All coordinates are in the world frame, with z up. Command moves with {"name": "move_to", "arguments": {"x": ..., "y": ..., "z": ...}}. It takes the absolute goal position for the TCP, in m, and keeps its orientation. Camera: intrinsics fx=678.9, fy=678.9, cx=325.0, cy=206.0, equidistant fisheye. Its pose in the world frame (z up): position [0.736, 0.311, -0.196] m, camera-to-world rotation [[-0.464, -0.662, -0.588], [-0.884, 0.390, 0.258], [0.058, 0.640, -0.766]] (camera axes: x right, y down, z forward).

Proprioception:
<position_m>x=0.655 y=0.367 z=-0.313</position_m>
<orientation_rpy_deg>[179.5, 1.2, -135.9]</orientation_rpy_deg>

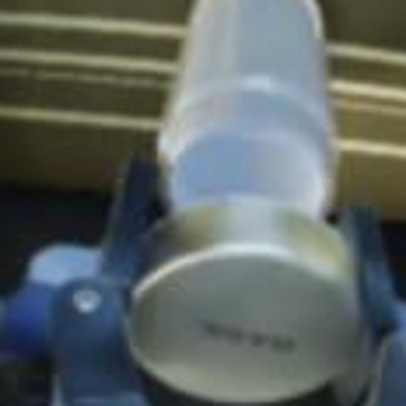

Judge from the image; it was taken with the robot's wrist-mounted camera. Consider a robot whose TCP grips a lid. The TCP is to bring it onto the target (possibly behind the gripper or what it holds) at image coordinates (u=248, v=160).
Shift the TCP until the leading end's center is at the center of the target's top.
{"name": "move_to", "arguments": {"x": 0.658, "y": 0.366, "z": -0.350}}
